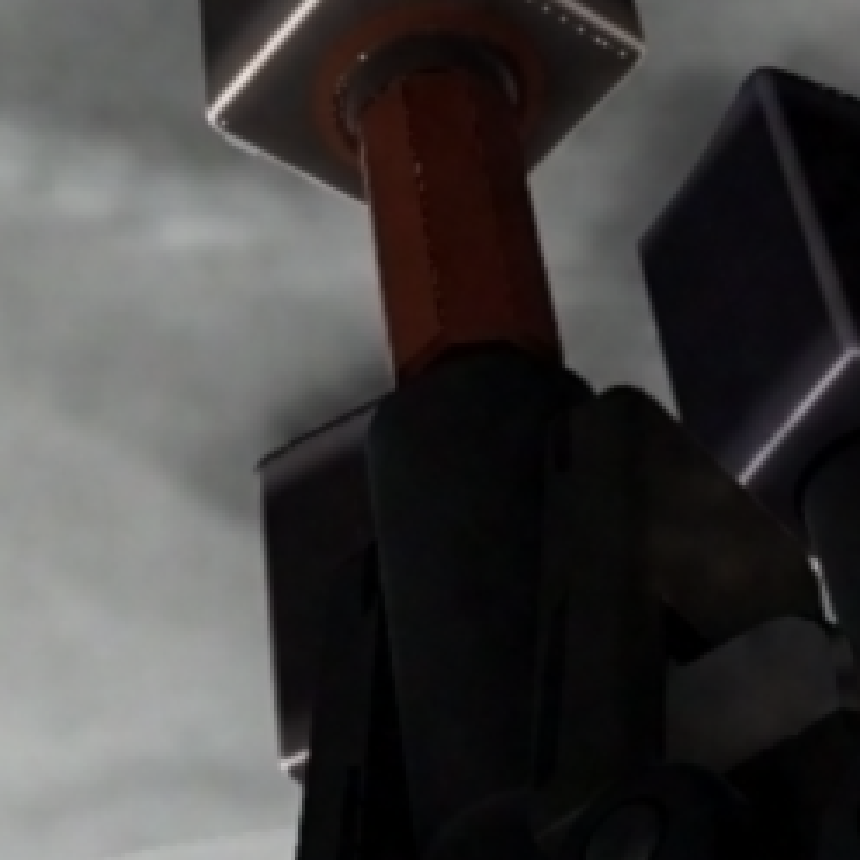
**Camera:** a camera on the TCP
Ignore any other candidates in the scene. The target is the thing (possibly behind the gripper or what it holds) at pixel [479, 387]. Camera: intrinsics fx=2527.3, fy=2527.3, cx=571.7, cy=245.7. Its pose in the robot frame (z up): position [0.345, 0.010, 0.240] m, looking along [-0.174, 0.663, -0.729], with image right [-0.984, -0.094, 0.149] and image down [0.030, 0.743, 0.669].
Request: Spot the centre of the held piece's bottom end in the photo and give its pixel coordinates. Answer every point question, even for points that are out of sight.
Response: (484, 430)

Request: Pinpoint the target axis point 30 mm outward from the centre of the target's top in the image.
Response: (539, 733)

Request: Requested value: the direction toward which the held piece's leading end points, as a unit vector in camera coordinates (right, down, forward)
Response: [-0.15, -0.70, 0.70]

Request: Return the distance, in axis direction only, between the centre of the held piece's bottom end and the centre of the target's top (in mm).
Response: 1.4

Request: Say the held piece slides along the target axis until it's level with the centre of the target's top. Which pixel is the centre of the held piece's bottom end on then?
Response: (481, 416)

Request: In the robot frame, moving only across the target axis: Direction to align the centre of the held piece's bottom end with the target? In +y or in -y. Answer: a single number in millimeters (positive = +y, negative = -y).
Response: -2.9

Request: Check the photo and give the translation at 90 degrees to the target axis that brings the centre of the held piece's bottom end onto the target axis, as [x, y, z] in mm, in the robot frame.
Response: [0.4, -2.9, 0.0]

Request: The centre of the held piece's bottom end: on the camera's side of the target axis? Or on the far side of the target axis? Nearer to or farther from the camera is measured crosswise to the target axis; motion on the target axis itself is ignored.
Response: far side

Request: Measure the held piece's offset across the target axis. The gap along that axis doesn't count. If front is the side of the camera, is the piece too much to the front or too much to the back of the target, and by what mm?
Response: Too much to the back, 2.9 mm.

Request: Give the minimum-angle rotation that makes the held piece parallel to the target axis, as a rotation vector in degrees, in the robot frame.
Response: [3, 0, 0]

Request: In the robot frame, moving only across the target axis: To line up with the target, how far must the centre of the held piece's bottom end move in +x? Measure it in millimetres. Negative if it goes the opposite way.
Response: 0.4

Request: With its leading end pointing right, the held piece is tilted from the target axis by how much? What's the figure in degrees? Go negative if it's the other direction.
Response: 0

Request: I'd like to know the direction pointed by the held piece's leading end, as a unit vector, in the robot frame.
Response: [0.01, -0.05, -1.00]

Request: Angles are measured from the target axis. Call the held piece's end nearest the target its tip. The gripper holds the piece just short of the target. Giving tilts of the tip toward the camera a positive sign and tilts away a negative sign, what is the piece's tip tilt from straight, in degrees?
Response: +3°
